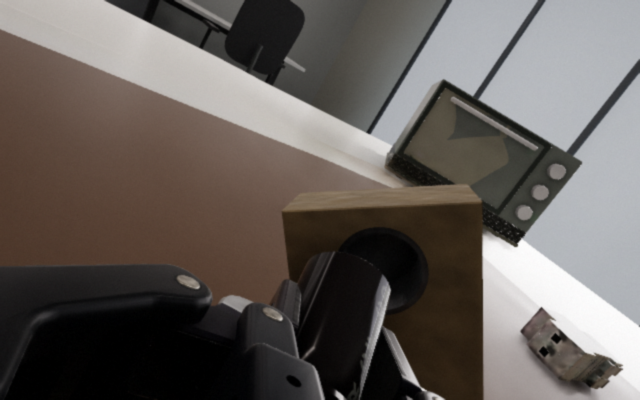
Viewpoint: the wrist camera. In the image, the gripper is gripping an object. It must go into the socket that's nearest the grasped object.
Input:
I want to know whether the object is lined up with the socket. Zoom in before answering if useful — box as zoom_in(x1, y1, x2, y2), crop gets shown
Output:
zoom_in(240, 170, 450, 380)
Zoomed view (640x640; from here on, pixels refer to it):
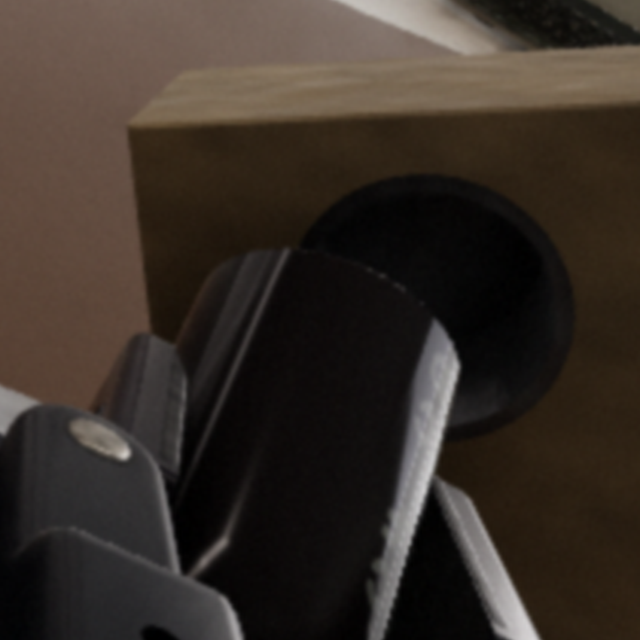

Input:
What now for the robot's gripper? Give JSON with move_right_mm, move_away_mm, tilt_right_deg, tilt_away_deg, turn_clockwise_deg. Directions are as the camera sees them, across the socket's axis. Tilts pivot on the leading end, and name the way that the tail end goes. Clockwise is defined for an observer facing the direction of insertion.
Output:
{"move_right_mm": 10.7, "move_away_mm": 1.1, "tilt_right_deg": 7, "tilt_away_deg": -28, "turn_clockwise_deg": 0}

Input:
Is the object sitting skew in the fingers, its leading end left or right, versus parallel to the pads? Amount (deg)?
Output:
Right, 2°
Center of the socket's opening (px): (426, 311)
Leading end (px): (327, 337)
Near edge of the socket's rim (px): (450, 193)
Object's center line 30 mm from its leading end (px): (235, 580)
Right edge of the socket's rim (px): (554, 338)
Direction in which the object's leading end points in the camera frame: [0.34, -0.63, 0.70]
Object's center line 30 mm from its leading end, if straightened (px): (288, 479)
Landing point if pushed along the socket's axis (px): (342, 286)
